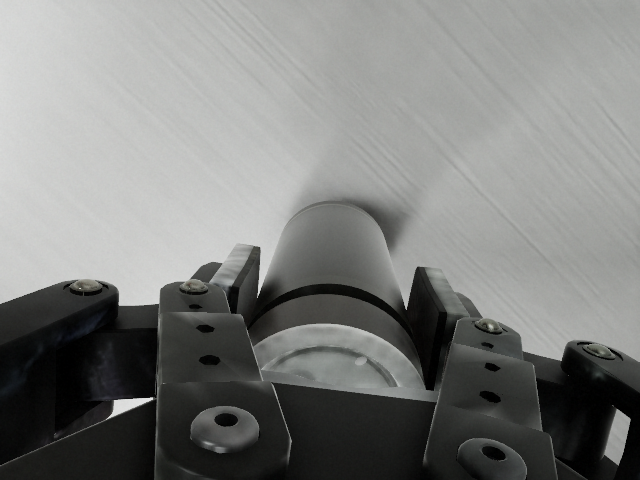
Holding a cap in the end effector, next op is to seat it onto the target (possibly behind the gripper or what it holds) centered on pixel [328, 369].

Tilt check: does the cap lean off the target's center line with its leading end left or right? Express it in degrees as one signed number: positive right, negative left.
1
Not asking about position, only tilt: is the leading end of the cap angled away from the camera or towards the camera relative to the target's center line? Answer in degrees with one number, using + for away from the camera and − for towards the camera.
-6
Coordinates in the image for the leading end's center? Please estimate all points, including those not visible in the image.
(327, 378)
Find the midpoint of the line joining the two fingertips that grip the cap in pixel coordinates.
(332, 289)
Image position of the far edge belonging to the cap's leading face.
(325, 452)
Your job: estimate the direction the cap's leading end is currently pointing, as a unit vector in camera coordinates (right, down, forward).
[0.04, -0.36, 0.93]
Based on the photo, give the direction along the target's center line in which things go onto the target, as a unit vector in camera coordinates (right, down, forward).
[0.02, -0.26, 0.97]
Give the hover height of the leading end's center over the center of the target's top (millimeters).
3.0 mm
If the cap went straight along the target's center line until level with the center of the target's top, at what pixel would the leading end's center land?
(327, 371)
